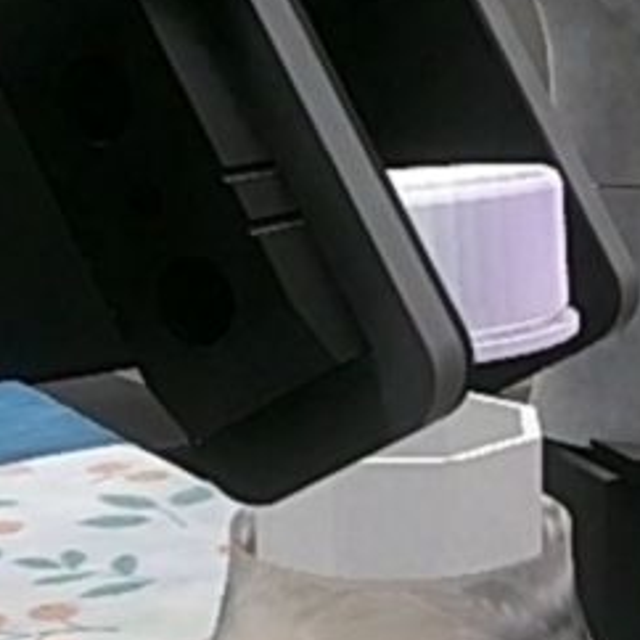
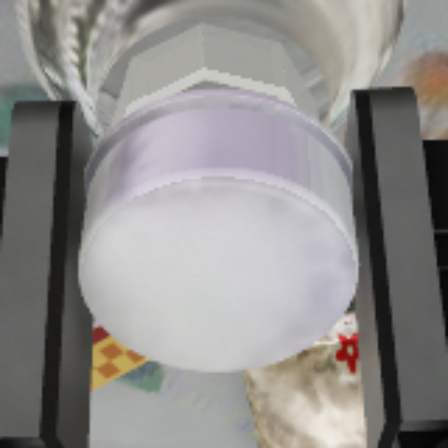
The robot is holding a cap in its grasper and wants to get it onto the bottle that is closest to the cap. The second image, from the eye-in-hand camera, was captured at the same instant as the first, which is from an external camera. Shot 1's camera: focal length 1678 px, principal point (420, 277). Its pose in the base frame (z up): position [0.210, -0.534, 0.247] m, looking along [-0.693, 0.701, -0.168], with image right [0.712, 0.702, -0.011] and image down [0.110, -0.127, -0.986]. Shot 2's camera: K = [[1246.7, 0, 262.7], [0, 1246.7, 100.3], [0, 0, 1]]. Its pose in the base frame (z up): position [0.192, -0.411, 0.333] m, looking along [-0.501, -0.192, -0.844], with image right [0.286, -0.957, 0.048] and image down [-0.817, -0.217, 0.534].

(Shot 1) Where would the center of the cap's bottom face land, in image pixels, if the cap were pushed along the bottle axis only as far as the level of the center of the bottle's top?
(396, 422)

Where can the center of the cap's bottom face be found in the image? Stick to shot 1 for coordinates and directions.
(394, 341)

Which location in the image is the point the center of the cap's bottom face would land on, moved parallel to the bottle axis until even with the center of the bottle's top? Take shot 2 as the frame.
(218, 161)

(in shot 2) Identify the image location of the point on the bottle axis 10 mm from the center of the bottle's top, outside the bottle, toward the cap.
(217, 212)

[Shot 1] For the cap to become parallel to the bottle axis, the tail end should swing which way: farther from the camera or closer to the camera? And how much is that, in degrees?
3° closer

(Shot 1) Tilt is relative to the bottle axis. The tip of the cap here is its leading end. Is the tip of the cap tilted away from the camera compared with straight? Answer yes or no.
no

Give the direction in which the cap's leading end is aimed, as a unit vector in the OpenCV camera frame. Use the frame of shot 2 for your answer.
[-0.03, -0.60, 0.80]

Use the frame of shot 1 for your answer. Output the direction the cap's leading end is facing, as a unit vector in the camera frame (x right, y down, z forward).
[0.08, 0.99, 0.11]

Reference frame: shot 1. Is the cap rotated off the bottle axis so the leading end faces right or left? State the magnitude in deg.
4° right

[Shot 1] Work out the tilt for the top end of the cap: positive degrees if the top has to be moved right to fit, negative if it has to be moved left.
+4°

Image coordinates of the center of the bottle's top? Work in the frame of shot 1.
(398, 421)

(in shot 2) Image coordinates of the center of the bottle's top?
(215, 161)

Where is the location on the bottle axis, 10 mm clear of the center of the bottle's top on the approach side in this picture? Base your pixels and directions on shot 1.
(396, 307)

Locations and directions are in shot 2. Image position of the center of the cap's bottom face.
(219, 197)
